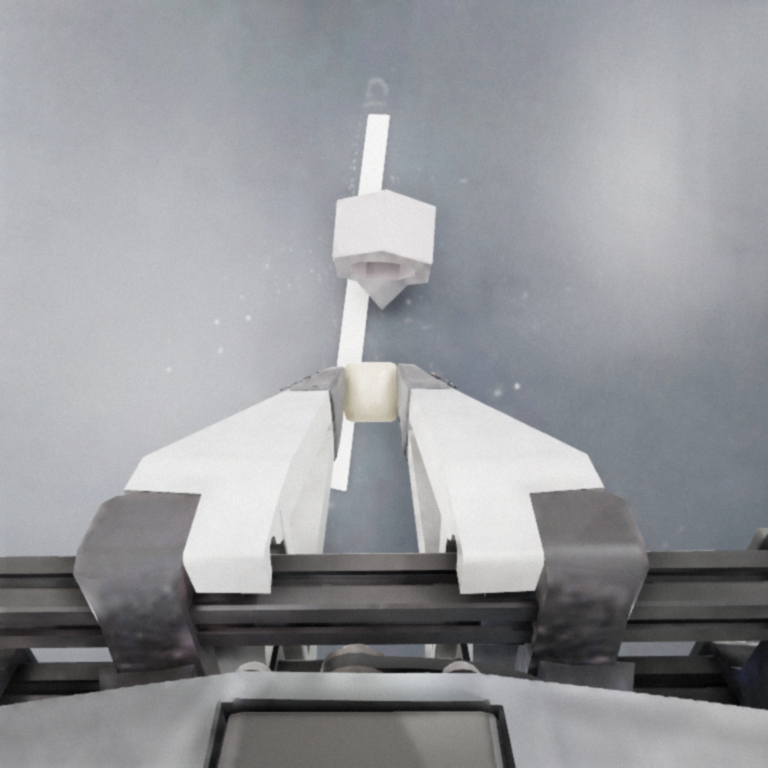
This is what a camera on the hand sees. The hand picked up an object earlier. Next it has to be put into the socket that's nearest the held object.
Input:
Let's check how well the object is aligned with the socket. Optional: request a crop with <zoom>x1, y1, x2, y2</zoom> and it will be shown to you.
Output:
<zoom>250, 220, 500, 470</zoom>
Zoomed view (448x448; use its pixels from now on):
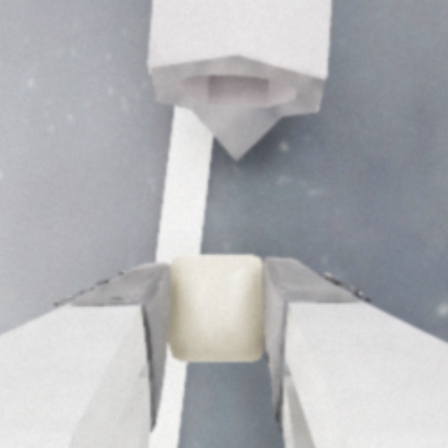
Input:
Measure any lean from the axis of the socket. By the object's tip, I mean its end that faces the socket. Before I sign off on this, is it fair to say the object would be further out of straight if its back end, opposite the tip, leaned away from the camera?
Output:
No
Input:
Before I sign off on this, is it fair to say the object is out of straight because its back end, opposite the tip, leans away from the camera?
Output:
No
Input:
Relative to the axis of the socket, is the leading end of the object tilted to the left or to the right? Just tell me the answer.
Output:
left
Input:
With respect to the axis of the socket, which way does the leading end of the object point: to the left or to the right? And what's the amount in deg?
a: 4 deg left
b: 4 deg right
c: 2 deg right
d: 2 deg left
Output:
a
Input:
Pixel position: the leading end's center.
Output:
(216, 257)
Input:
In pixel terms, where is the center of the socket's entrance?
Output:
(236, 91)
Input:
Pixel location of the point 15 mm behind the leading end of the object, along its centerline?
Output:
(216, 347)
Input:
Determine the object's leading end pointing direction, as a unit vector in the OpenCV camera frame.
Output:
[-0.01, -0.98, 0.20]
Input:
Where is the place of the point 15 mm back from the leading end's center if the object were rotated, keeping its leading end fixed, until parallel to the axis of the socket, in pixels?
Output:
(210, 347)
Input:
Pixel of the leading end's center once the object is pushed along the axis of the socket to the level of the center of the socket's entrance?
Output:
(228, 93)
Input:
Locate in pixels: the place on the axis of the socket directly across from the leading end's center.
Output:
(225, 256)
